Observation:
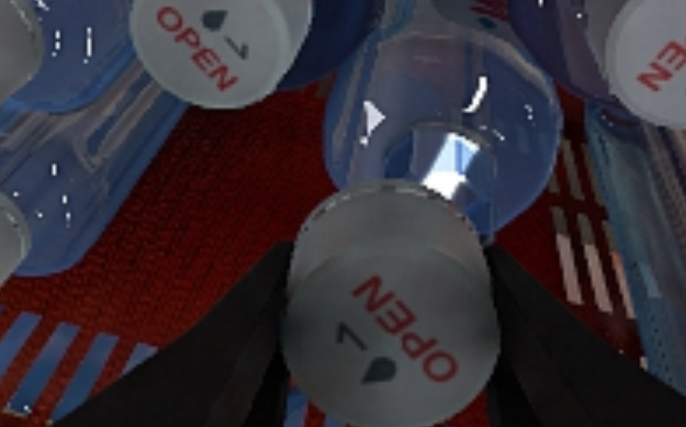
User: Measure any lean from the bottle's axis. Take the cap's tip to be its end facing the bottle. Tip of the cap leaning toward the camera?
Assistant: No
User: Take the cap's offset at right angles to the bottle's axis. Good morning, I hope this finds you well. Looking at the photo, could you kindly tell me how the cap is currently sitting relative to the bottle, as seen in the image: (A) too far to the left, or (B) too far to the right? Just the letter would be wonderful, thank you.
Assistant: A
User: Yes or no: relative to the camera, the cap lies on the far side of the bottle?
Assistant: No
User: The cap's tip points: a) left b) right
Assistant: a
